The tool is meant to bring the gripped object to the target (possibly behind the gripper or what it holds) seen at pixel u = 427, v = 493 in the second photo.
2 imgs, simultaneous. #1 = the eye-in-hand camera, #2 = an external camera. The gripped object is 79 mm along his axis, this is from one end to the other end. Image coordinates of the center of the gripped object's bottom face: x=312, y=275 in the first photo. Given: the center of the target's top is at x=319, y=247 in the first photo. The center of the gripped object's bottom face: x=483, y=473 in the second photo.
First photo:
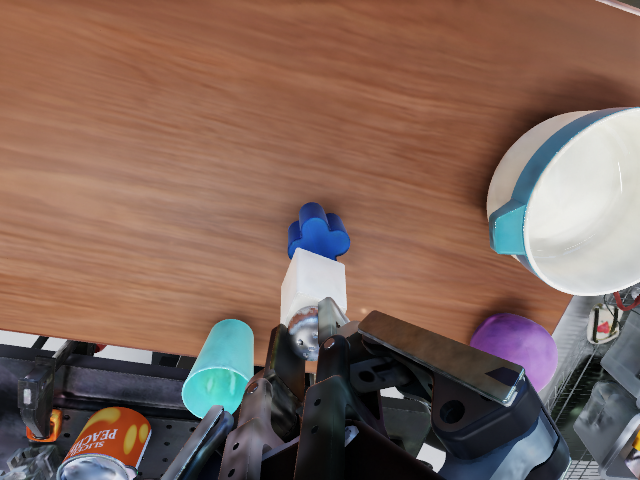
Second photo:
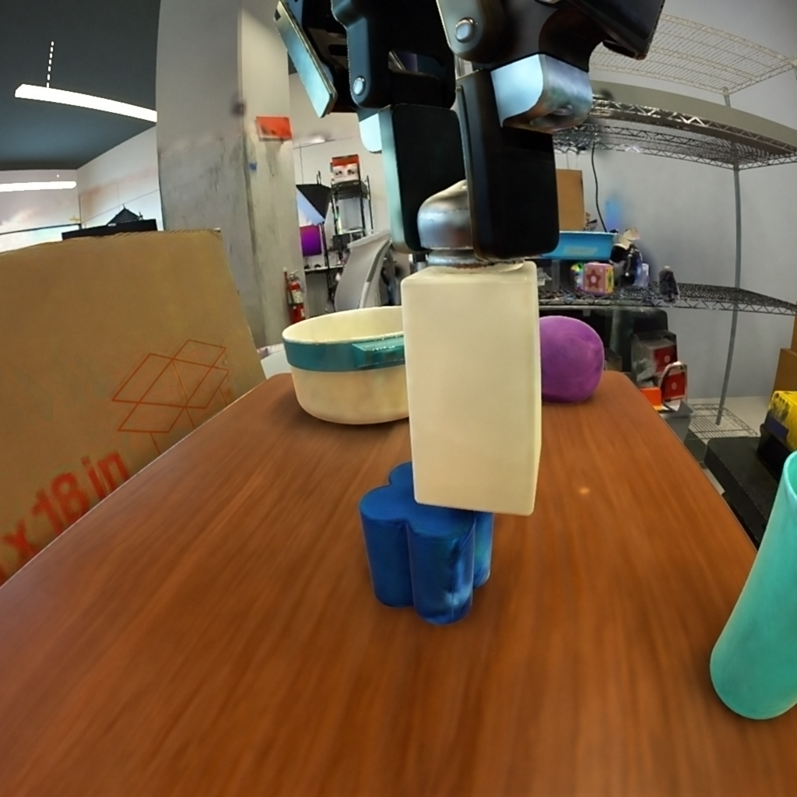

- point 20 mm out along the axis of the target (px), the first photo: x=321, y=259
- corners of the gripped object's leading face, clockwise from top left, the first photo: x=297, y=246, x=345, y=263, x=327, y=302, x=280, y=286
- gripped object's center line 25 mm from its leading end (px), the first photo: x=312, y=292
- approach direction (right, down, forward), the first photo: [-0.08, -0.36, 0.93]
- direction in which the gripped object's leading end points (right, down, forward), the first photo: [-0.01, -0.33, 0.94]
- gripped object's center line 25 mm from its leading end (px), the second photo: x=482, y=396
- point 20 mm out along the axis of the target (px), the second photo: x=424, y=436
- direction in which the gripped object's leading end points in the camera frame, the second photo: [0.11, 0.90, 0.43]
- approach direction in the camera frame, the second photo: [0.08, 0.93, 0.36]
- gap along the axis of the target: 8.8 mm
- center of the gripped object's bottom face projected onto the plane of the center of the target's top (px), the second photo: x=483, y=497
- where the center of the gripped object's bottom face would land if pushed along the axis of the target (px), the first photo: x=311, y=269
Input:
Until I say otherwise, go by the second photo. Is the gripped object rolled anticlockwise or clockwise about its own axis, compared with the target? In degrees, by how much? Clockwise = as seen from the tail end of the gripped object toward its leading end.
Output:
11° anticlockwise
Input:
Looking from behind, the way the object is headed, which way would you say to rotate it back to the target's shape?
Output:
Clockwise.
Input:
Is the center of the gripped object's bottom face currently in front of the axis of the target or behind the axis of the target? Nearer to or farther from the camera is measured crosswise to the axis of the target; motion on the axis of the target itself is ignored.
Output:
in front
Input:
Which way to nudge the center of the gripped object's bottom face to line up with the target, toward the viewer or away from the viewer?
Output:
away
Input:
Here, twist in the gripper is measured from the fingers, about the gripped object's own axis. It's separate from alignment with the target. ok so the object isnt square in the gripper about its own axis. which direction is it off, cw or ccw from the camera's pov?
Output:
ccw
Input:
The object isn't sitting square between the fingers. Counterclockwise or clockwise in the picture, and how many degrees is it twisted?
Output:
Counterclockwise, 34°
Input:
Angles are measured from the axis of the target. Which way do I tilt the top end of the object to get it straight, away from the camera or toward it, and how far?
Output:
Away from the camera, 4 degrees
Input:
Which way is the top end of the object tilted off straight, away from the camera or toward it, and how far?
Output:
Toward the camera, 4 degrees
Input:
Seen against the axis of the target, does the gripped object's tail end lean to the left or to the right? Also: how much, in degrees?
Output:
1° left
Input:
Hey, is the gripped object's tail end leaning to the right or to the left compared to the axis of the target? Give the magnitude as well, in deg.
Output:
1° left
